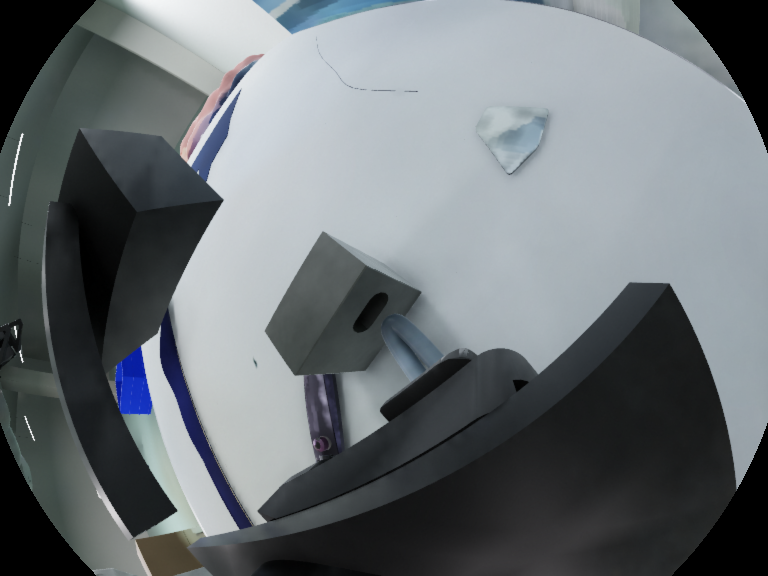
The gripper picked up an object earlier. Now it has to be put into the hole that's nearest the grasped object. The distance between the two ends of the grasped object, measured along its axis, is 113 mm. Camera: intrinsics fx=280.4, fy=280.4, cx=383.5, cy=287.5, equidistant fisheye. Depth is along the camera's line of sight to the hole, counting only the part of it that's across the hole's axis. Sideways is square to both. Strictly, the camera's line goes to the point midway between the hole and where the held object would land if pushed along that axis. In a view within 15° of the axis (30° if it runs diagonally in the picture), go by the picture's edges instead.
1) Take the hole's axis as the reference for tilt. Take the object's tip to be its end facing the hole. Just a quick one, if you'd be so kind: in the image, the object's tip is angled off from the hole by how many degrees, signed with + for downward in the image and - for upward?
-10°
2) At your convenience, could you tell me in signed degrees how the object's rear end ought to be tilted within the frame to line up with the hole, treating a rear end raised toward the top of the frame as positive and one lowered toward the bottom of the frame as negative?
+10°
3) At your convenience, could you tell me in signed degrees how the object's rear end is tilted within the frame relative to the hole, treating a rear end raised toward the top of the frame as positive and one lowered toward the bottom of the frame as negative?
-10°
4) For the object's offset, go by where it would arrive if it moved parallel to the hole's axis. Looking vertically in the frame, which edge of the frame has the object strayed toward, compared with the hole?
The top edge
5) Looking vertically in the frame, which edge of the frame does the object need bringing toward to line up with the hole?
The bottom edge
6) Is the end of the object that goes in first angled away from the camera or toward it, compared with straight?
toward
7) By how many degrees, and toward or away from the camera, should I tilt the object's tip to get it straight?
9 degrees, away from the camera.
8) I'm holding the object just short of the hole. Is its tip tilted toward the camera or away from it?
Toward the camera.
